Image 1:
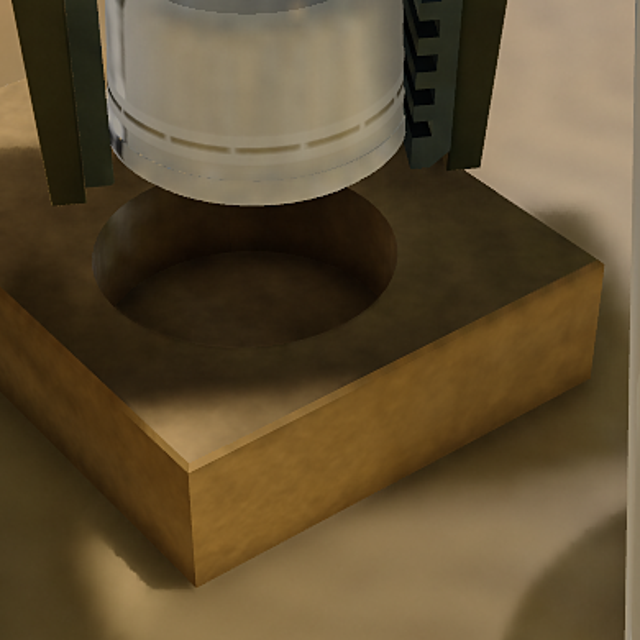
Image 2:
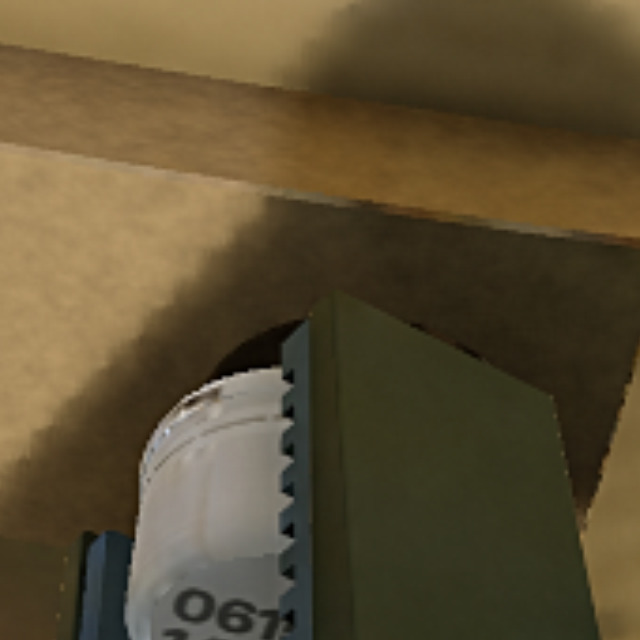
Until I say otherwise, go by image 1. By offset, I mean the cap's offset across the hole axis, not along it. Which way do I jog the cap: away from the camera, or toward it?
toward

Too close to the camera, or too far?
Too far.

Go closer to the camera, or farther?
Closer.

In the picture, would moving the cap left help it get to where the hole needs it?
Yes
